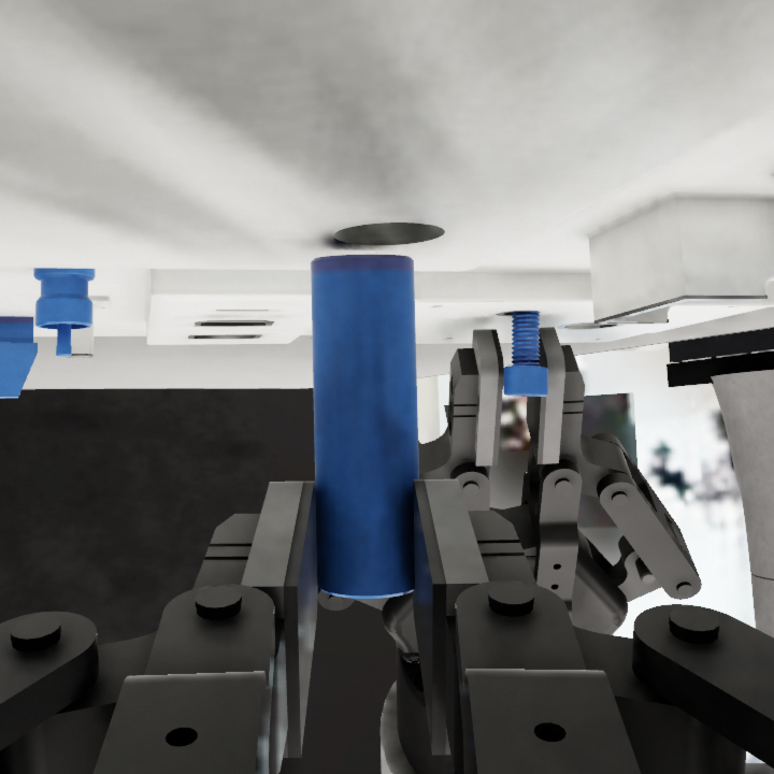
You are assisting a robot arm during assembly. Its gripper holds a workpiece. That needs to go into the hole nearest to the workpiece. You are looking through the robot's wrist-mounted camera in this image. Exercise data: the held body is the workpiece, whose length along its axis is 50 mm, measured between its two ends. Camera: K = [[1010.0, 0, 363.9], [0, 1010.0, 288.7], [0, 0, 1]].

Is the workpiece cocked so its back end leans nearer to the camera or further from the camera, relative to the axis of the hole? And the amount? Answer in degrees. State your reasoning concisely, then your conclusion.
Leading end at (362, 258)
50 mm back along its center line: (367, 584)
If it were straight, that would be at (372, 591)
The difference has a component of 5.0 px further from the camera
At about 0.94 px/mm, that's 5.0 / 0.94 = 5.3 mm
Its back end leans asin(5.3 / 50) = 6° that way, so its leading end points nearer to the camera
So: Further, 6°

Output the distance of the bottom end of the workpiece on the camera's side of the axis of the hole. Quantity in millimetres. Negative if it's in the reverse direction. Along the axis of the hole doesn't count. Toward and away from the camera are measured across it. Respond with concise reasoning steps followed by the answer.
Leading end at (362, 258), hole at (389, 235)
Gap along the axis ≈ 2.9 mm
Pushed straight in, it lands at (361, 240)
Its miss has a component of 4.1 px further from the camera
Scale that way ≈ 1.31 px/mm
Offset = 4.1 / 1.31 = 3.1 mm
So: -3.1

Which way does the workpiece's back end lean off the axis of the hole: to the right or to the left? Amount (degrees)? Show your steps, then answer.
Leading end at (362, 258)
50 mm back along its center line: (367, 584)
If it were straight, that would be at (372, 591)
The difference has a component of 4.9 px to the left
At about 6.65 px/mm, that's 4.9 / 6.65 = 0.7 mm
Its back end leans asin(0.7 / 50) = 1° that way, so its leading end points to the right
So: Left, 1°
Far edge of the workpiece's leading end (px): (363, 262)
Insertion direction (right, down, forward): [-0.03, -0.99, 0.15]
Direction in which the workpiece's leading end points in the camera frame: [-0.02, -1.00, 0.05]
